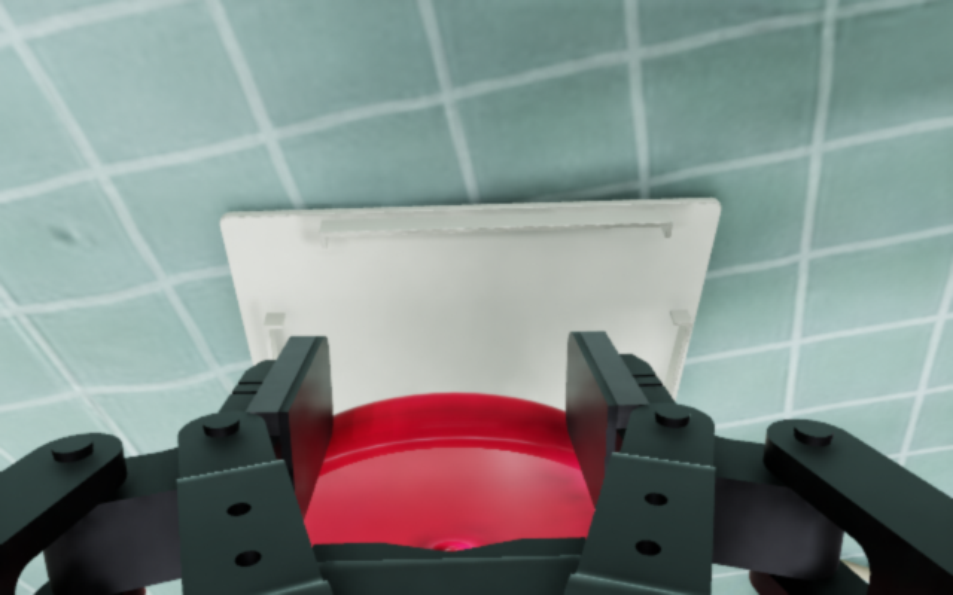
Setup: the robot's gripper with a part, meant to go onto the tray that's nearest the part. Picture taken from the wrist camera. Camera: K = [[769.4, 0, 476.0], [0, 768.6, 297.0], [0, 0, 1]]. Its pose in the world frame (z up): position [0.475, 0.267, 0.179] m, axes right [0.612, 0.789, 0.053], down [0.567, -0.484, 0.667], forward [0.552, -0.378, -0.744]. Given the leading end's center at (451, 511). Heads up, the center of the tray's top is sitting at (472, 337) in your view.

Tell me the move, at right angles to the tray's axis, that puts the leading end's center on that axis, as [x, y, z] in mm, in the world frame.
[9.6, 3.4, 0.0]
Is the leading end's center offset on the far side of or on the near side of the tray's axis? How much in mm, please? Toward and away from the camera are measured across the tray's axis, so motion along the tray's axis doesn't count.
5.7 mm to the near side
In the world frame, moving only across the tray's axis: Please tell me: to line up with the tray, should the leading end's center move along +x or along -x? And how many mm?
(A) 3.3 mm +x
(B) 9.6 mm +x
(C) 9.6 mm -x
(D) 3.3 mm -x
B
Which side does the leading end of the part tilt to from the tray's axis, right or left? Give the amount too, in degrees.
1° right
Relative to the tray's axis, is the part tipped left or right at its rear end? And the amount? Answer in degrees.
1° left
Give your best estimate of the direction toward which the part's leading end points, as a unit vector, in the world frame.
[-0.01, 0.03, -1.00]
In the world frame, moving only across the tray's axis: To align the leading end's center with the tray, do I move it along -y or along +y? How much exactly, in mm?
3.4 mm +y
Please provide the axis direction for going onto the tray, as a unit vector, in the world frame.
[0.00, 0.00, -1.00]
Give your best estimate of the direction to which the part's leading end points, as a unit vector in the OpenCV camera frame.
[-0.03, -0.68, 0.73]
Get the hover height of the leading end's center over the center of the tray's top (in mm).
67.2
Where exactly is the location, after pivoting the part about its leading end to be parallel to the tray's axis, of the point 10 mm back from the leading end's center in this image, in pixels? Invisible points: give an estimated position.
(452, 547)
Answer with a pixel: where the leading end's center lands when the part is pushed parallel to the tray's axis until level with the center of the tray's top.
(445, 326)
